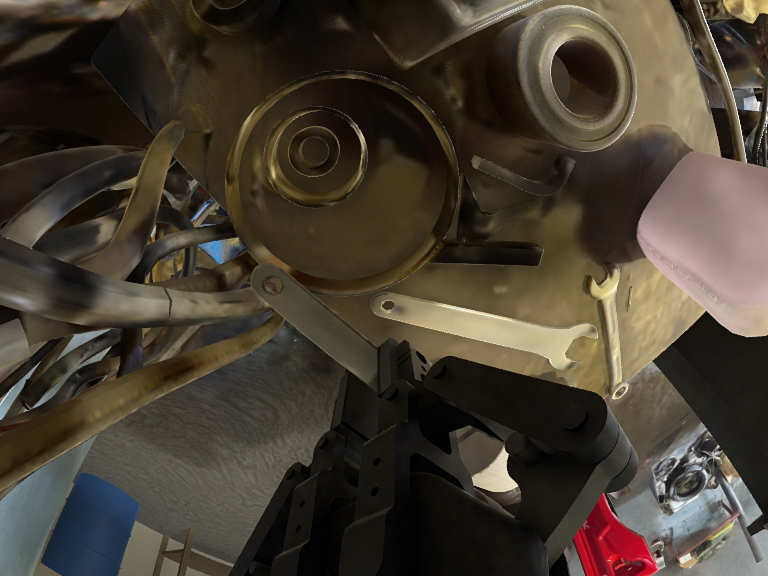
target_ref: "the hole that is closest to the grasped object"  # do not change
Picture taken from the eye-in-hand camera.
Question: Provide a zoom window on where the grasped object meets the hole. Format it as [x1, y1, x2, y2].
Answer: [300, 290, 530, 520]
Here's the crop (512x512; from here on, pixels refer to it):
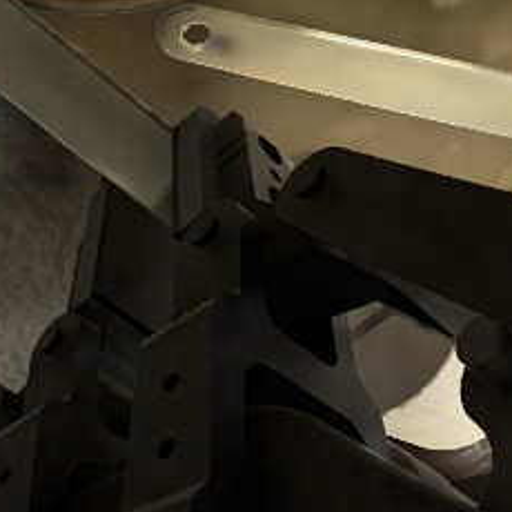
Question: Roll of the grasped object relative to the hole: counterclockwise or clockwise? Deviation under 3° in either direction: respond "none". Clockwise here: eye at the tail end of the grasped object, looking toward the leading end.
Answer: Counterclockwise
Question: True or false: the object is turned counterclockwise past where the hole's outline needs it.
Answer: True
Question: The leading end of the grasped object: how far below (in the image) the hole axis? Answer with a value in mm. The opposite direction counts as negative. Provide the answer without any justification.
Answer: +2
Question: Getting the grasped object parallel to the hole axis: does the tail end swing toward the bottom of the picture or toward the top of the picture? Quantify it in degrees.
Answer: 5° down
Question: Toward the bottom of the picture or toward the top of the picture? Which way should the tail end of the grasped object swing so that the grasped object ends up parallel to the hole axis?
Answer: Down
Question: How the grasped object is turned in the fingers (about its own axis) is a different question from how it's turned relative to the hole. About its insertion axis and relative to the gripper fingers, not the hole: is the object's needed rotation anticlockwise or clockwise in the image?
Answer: clockwise
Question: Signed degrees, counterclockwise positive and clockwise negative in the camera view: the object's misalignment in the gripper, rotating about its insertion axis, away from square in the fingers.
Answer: 7°
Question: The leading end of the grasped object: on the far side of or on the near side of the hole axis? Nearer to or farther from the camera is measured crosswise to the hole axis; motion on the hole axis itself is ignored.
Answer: Near side
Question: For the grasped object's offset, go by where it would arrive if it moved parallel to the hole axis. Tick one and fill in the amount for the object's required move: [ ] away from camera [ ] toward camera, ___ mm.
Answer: Away from camera, 4 mm
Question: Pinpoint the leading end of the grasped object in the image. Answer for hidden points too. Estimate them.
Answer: (366, 322)
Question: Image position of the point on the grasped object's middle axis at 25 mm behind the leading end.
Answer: (304, 277)
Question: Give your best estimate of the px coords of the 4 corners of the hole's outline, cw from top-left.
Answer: (333, 341), (417, 281), (422, 293), (336, 353)
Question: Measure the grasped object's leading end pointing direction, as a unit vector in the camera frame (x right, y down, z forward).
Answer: [0.69, 0.64, 0.34]
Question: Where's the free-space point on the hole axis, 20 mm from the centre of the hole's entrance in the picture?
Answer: (326, 291)
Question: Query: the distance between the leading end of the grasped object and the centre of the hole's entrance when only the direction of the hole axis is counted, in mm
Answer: 7
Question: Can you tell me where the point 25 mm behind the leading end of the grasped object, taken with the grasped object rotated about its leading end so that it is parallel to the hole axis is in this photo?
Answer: (298, 286)
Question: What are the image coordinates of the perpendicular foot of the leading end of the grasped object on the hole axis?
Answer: (360, 310)
